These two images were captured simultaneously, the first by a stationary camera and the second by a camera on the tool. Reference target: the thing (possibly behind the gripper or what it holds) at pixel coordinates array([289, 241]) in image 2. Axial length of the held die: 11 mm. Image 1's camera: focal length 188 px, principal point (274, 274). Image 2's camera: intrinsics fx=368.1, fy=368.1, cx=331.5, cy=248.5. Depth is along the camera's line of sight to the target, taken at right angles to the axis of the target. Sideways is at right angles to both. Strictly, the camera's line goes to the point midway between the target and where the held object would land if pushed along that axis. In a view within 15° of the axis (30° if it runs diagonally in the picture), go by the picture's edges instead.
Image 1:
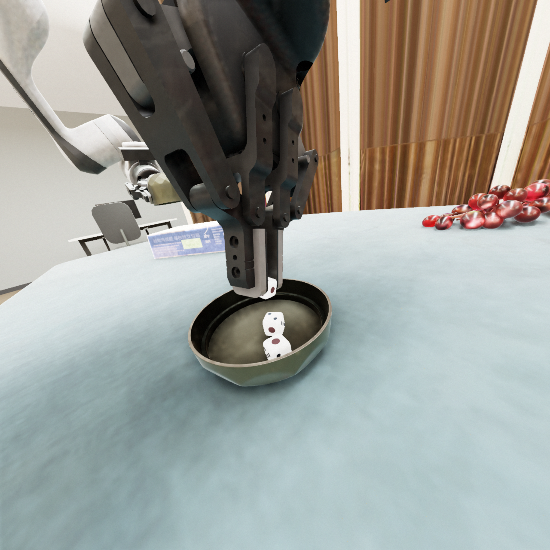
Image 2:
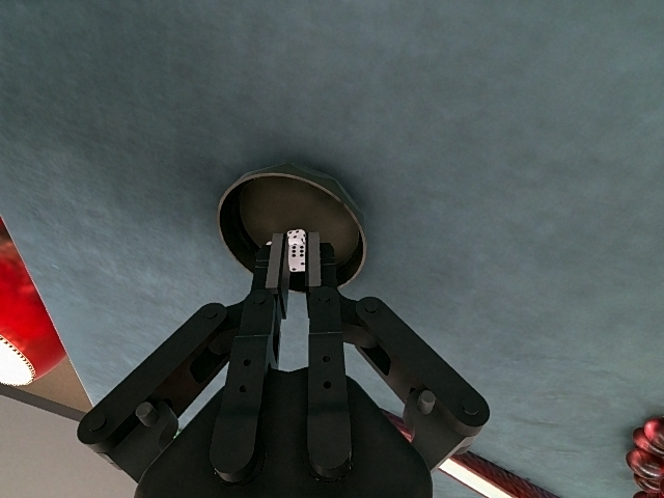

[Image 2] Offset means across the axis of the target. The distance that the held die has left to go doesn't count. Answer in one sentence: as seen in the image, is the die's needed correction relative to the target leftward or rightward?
Its needed correction is leftward.

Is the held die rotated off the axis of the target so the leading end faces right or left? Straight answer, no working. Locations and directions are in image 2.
Left

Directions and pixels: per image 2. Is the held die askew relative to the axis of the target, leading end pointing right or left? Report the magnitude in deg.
Left, 18 degrees

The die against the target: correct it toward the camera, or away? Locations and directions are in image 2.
away
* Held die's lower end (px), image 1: (264, 295)
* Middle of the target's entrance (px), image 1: (259, 308)
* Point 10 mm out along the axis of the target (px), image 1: (256, 293)
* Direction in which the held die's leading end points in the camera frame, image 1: [-0.12, 0.95, 0.27]
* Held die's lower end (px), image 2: (298, 249)
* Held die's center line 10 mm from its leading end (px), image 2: (298, 264)
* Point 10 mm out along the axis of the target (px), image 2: (283, 253)
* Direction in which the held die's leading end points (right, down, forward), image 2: [-0.04, -0.79, 0.61]
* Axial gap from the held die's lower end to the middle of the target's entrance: 5.1 mm
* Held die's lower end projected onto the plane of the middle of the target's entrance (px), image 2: (301, 243)
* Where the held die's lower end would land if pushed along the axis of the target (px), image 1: (265, 302)
